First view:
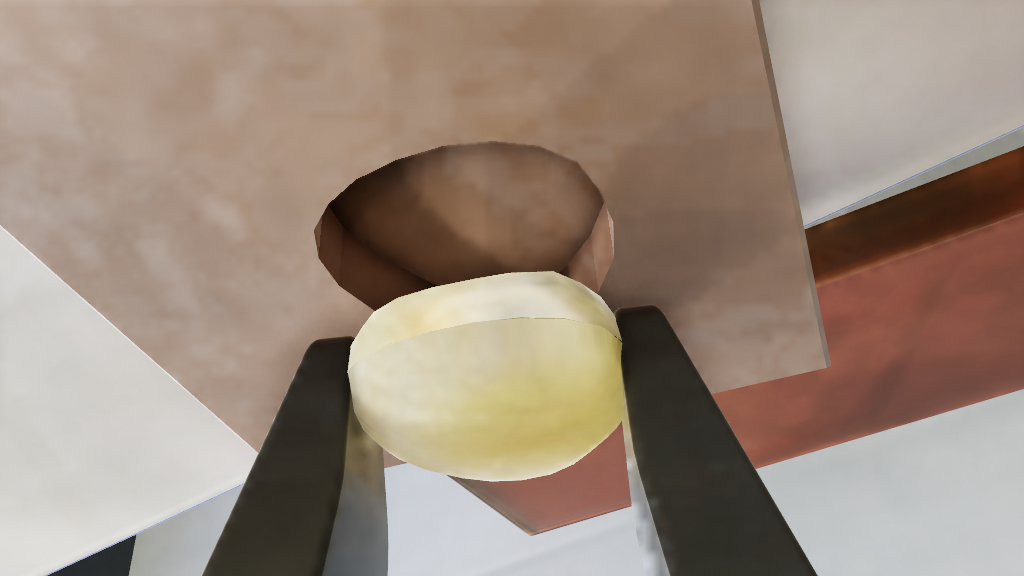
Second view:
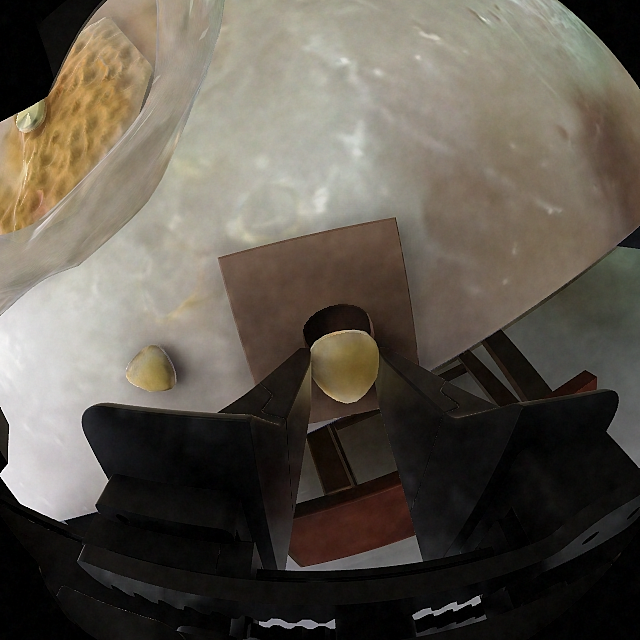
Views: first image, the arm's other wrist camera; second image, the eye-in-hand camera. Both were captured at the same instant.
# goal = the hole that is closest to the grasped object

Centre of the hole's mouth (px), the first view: (478, 261)
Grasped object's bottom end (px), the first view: (500, 331)
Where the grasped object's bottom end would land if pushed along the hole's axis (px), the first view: (498, 288)
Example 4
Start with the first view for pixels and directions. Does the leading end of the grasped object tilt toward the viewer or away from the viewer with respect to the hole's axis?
Toward
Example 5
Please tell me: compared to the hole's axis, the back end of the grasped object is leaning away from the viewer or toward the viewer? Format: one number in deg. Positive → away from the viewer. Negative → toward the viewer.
11.5
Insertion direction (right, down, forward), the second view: [-0.03, -0.25, 0.97]
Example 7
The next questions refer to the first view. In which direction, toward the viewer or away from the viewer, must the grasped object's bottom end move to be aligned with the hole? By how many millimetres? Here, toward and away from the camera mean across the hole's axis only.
Toward, 4 mm
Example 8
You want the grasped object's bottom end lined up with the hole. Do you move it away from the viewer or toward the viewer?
Toward
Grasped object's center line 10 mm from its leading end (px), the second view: (348, 375)
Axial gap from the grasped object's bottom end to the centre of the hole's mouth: 5 mm
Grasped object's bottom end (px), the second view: (345, 359)
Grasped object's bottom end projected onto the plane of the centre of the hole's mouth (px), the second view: (343, 354)
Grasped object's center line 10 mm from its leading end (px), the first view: (508, 434)
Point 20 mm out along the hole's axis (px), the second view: (346, 363)
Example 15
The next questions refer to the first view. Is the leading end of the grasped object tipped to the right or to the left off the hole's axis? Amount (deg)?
Left, 1.2°
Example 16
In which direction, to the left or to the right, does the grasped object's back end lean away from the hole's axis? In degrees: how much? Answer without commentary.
Right, 1.2°
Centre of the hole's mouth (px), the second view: (340, 343)
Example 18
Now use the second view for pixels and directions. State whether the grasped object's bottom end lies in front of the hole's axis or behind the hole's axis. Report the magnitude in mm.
Behind, 5 mm
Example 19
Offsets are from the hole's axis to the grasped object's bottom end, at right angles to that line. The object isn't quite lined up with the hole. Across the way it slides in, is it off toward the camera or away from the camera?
away
